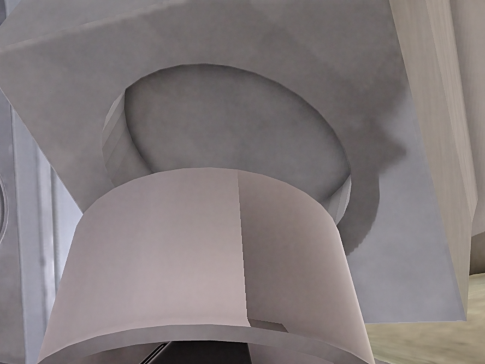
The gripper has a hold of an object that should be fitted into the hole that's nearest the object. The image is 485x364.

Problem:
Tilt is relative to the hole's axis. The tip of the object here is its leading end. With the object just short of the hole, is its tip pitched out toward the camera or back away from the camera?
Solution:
Out toward the camera
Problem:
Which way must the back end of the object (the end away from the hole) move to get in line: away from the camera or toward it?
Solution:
Toward it
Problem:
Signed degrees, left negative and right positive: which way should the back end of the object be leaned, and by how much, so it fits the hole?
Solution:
-16°
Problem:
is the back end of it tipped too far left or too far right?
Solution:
right
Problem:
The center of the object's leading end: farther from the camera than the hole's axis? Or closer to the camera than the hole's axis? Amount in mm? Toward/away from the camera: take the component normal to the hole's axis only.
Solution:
5.0 mm closer
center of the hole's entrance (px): x=221, y=174
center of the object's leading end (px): x=205, y=255
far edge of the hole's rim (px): x=194, y=250
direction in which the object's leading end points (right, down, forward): [0.03, -0.83, 0.56]
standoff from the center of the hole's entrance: 29.8 mm
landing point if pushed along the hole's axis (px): x=238, y=164
